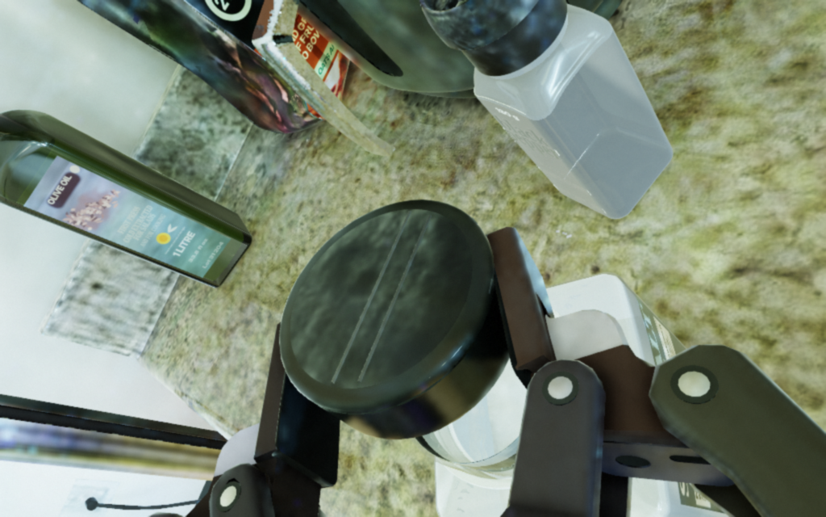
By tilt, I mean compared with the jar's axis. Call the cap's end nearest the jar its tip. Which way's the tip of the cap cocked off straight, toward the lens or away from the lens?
Away
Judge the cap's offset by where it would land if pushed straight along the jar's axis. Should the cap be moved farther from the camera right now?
No
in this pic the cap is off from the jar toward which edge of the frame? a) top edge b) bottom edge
a
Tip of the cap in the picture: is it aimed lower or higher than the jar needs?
lower
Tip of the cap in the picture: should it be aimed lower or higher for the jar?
higher
